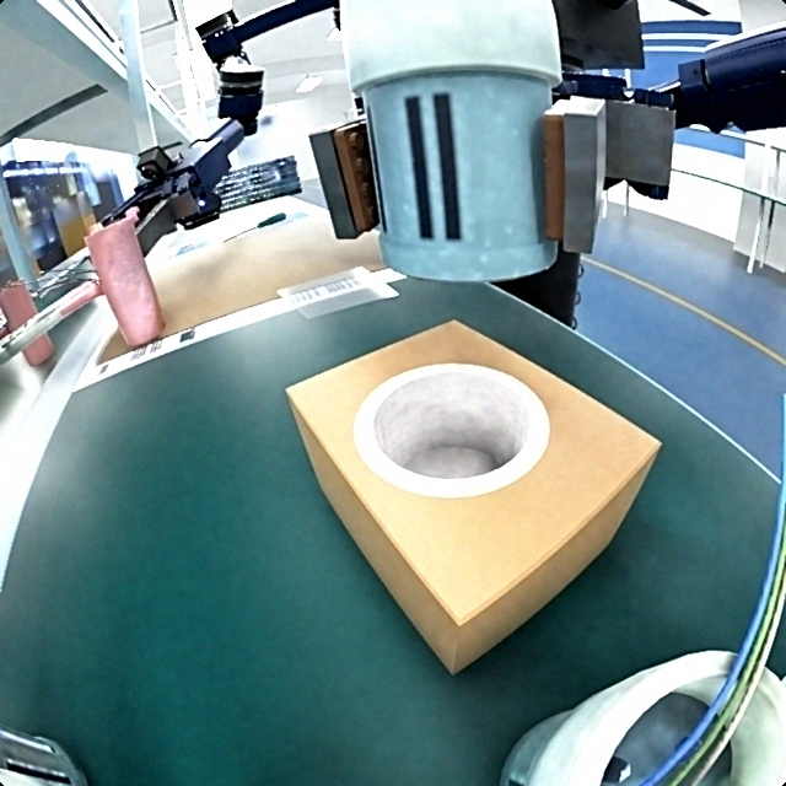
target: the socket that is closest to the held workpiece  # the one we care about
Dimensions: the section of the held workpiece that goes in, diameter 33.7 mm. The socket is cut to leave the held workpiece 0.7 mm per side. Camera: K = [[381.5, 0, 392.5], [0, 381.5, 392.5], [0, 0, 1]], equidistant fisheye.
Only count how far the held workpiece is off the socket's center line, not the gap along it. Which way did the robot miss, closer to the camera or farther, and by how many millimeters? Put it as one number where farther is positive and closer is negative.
+9.3 mm
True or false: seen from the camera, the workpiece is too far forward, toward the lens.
False
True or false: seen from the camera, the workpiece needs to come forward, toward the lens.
True
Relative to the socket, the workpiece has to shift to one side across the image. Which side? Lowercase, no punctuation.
left
